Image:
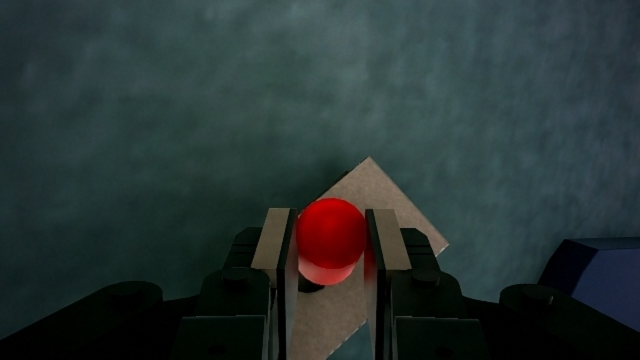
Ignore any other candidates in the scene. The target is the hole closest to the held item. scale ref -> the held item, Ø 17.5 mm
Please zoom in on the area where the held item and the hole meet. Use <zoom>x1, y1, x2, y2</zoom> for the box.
<zoom>220, 180, 370, 330</zoom>
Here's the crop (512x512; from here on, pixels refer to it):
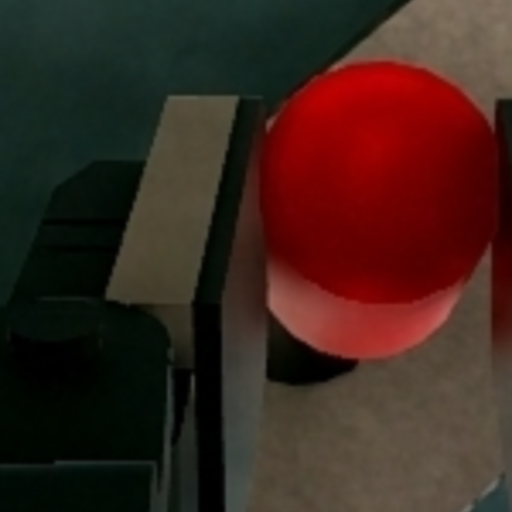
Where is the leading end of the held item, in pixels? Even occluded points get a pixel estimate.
(359, 254)
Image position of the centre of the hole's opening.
(299, 286)
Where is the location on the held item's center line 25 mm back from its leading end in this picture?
(379, 188)
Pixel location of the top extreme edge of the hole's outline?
(299, 188)
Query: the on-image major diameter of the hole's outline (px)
198 px
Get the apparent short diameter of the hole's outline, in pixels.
193 px
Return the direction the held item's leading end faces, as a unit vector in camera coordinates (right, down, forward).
[-0.05, 0.30, 0.95]
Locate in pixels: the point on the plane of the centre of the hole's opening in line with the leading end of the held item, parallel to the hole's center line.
(328, 296)
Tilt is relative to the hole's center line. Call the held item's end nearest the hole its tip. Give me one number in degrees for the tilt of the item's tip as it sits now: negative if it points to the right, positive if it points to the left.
-4°
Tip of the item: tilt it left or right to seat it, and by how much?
Left by 4°
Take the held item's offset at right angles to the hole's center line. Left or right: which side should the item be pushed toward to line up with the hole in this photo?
left
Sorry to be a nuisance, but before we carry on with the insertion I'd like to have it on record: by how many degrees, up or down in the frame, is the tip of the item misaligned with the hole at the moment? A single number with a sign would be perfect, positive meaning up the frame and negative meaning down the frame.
-2°
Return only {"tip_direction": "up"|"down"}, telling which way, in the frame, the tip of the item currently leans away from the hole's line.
{"tip_direction": "down"}
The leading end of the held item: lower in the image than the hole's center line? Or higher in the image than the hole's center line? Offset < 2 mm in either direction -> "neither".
neither
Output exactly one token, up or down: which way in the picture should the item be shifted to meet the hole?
up
